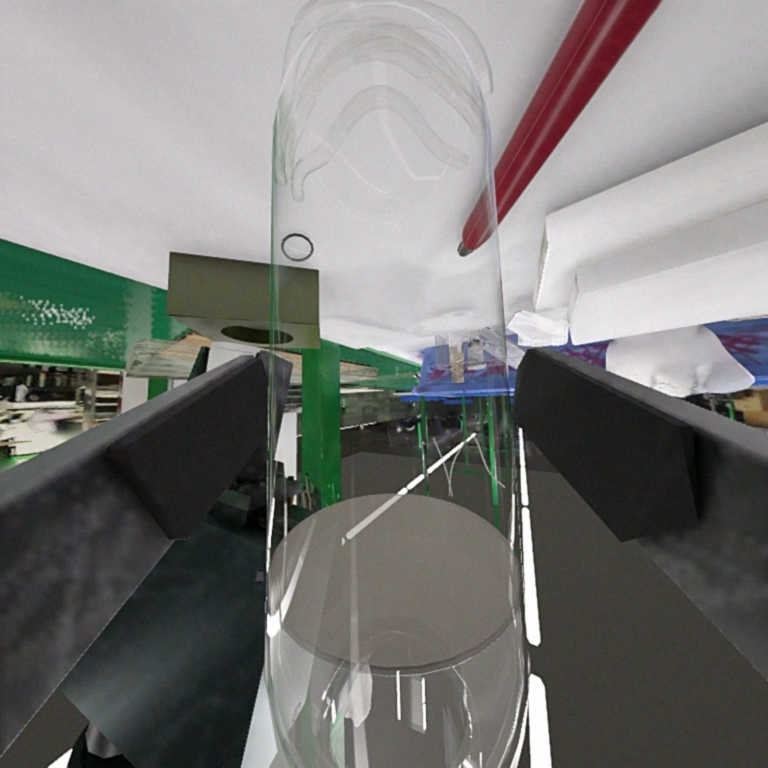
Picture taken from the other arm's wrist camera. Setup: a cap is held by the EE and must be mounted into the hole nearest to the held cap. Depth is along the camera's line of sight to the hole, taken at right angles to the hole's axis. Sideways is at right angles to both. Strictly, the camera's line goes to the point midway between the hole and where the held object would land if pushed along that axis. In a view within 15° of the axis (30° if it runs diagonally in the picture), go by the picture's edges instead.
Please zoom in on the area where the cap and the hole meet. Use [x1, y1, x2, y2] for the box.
[180, 260, 340, 420]
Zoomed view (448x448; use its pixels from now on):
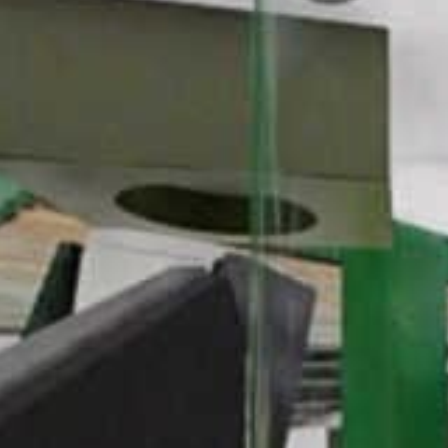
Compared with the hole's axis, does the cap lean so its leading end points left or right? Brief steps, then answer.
Leading end at (192,251)
10 mm back along its center line: (185,294)
If it were straight, that would be at (191,294)
The difference has a component of 6.2 px left
At about 5.1 px/mm, that's 6.2 / 5.1 = 1.2 mm
Its rear end leans asin(1.2 / 10) = 7° that way, so its leading end points right
=> right
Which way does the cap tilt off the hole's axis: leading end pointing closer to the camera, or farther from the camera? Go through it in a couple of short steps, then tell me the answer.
If it were straight, the cap would be seen about 78° from end-on
It's seen about 83° from end-on
Its rear end leans 83 - 78 = 5° farther from the camera, so its leading end points closer to the camera
=> closer
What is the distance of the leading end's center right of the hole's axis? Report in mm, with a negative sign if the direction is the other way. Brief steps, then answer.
Leading end at (192,251), hole at (222,213)
Gap along the axis ≈ 10.3 mm
Pushed straight in, it lands at (193,207)
Its miss has a component of 29.9 px left
Scale that way ≈ 4.92 px/mm
Offset = 29.9 / 4.92 = 6.1 mm
=> -6.1
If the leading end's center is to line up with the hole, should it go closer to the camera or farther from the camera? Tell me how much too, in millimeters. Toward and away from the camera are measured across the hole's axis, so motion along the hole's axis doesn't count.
Can't tell exactly from this view: somewhere between 3.0 mm closer and 8.0 mm farther. I'd look again from closer, or from another side.
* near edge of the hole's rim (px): (225,186)
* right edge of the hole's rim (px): (317,223)
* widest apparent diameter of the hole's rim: 205 px
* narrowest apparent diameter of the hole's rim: 48 px
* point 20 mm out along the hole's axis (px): (221,296)
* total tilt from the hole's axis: 9°
